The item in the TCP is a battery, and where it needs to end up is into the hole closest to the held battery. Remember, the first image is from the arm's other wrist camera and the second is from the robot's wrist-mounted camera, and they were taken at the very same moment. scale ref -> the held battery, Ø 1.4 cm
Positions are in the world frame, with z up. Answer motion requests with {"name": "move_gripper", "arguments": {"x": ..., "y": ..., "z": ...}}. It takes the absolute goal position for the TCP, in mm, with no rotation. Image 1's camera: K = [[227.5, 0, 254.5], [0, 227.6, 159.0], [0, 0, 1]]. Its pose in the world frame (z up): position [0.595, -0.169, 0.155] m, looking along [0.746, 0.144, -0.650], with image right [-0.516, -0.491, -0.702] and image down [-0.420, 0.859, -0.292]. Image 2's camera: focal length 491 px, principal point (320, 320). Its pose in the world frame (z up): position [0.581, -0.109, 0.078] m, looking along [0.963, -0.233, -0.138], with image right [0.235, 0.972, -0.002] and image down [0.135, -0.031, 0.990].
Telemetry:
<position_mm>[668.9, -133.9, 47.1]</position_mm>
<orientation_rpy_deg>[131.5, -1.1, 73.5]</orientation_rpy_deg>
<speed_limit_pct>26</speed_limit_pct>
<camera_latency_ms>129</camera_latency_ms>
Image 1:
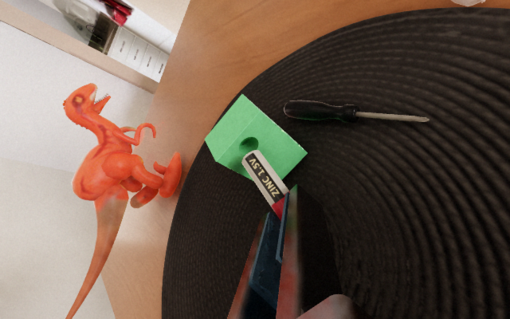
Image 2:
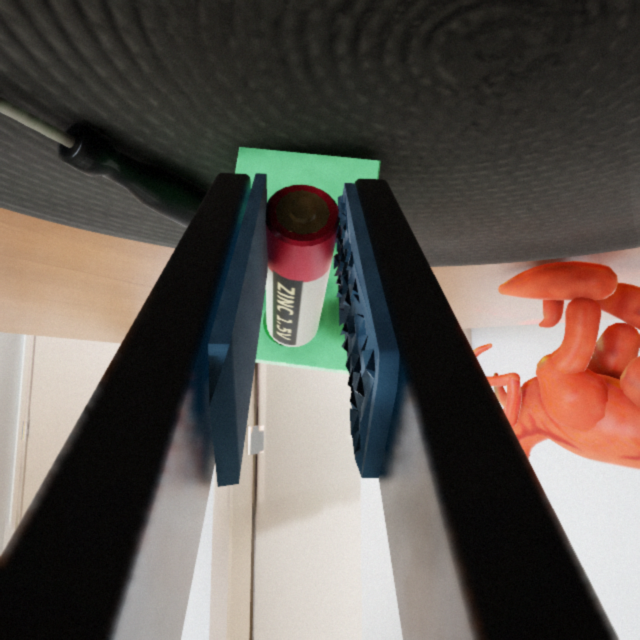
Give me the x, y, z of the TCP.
[668.9, -133.9, 47.1]
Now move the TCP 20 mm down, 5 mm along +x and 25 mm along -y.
{"name": "move_gripper", "arguments": {"x": 673.9, "y": -158.9, "z": 27.1}}
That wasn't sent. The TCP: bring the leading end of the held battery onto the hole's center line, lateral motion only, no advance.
{"name": "move_gripper", "arguments": {"x": 668.4, "y": -136.4, "z": 44.7}}
